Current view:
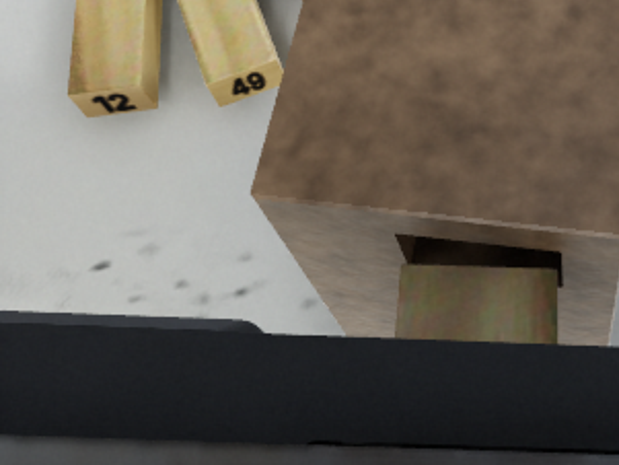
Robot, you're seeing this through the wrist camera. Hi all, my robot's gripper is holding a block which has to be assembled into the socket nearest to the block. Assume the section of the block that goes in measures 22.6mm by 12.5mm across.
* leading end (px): (479, 283)
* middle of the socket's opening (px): (481, 261)
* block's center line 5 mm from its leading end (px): (478, 314)
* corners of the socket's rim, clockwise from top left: (394, 233), (562, 252), (562, 287), (408, 270)
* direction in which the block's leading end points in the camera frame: [0.01, -0.89, 0.45]
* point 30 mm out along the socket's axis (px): (448, 463)
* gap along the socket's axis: 4 mm
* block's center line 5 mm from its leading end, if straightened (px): (474, 315)
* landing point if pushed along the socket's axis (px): (483, 261)
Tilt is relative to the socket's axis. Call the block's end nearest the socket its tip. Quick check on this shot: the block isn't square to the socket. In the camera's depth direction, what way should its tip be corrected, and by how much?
Toward the camera, 5°
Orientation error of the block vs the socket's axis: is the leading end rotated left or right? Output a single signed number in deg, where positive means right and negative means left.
-7
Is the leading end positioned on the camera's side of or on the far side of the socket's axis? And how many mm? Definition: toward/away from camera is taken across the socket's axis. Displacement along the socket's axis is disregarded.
0 mm
